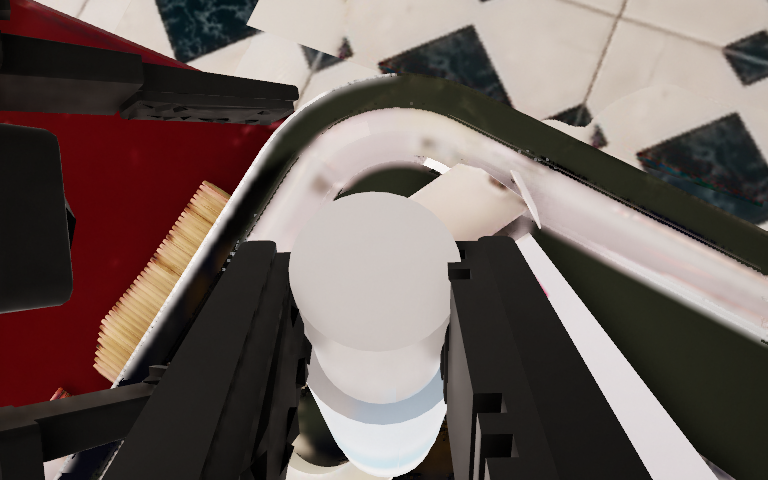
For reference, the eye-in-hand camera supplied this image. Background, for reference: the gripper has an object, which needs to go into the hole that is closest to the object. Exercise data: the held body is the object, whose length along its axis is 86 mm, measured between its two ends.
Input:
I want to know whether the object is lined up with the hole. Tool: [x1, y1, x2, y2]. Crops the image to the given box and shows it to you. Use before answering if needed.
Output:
[130, 50, 560, 480]
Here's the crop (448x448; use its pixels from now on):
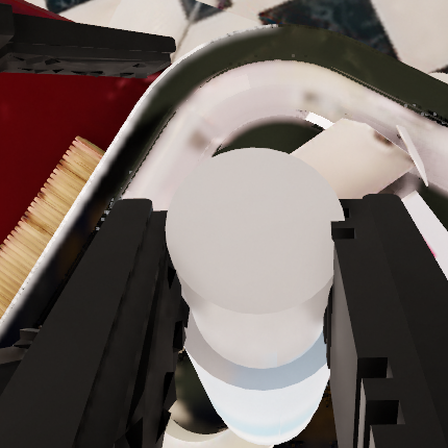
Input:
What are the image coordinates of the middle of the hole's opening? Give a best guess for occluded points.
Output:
x=196, y=382
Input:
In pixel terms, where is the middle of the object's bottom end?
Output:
x=265, y=390
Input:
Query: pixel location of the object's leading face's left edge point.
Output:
x=214, y=390
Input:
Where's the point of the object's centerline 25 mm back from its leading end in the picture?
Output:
x=264, y=365
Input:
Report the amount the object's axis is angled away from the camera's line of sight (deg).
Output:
10°
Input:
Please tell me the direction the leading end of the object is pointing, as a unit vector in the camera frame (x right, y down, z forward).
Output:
[0.01, 0.43, 0.90]
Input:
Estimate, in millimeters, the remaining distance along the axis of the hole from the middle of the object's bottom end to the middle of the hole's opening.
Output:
Unclear when looking along the axis: about 10 to 28 mm. A side view would settle it.
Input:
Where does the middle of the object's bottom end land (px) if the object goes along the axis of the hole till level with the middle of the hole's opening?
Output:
x=274, y=385
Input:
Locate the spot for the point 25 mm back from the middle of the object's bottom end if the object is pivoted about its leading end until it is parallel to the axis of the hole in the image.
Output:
x=254, y=399
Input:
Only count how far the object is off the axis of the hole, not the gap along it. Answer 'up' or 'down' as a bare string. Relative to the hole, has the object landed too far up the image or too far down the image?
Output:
down
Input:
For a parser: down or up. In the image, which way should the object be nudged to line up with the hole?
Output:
up
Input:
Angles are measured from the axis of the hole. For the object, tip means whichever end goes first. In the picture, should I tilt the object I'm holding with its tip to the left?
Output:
No
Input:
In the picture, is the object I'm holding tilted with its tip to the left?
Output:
Yes
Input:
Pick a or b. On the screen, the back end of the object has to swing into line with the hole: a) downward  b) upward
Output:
a
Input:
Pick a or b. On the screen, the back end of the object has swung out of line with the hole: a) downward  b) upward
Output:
b
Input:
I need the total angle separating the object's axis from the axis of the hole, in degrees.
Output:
13°
